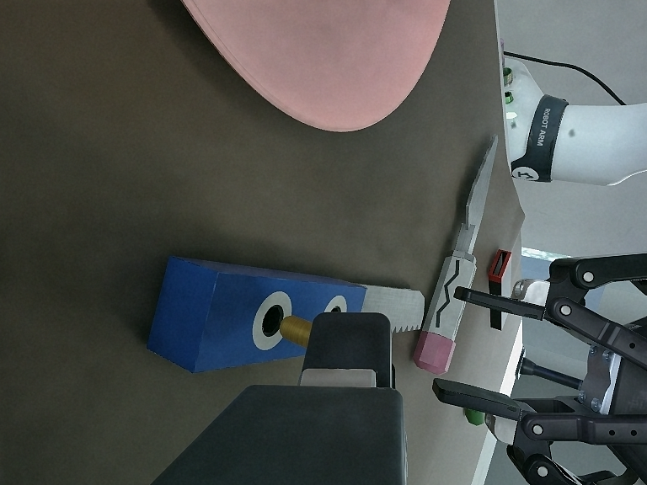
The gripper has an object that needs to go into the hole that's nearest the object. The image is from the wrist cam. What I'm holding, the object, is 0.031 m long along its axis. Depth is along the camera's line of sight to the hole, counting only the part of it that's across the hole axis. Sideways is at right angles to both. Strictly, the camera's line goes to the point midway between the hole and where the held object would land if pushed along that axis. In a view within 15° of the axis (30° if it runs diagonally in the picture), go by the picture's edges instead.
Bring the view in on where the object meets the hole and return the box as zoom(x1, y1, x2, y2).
zoom(210, 260, 310, 360)
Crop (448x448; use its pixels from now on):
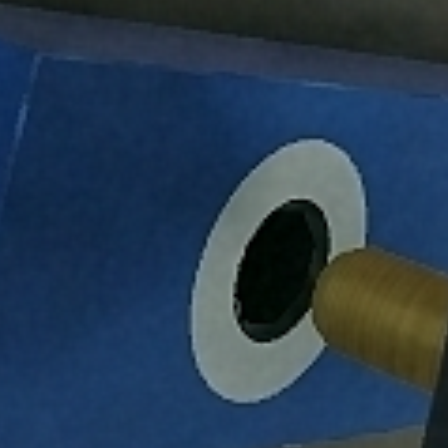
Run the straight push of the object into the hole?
Not yet. Move the object 6.3 mm away from the viewer. Then guide it straight in.
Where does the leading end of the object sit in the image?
(335, 290)
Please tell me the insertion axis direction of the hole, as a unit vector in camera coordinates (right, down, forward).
[-0.83, -0.20, 0.52]
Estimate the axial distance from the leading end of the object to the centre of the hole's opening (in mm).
9.4
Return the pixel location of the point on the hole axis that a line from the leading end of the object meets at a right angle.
(378, 306)
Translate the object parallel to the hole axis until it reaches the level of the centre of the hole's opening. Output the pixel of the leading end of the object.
(238, 253)
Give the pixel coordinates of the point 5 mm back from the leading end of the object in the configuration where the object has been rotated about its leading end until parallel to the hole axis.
(390, 311)
